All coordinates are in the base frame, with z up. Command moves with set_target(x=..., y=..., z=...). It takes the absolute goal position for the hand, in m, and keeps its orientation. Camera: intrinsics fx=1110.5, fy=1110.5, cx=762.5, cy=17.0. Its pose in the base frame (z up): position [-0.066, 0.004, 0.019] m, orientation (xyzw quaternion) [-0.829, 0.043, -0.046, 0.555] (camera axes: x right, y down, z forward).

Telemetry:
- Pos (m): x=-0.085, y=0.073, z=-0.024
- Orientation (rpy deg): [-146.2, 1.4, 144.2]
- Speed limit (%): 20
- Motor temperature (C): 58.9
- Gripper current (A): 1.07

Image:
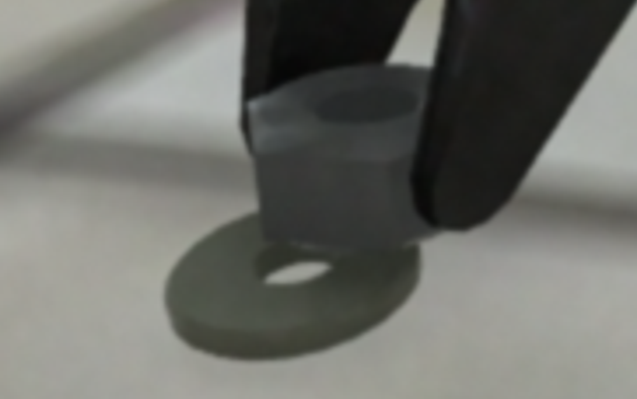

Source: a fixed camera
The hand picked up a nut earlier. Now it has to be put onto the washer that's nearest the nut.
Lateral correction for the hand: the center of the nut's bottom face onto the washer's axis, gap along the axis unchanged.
set_target(x=-0.089, y=0.069, z=-0.024)
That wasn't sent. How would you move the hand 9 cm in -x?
set_target(x=-0.175, y=0.073, z=-0.024)
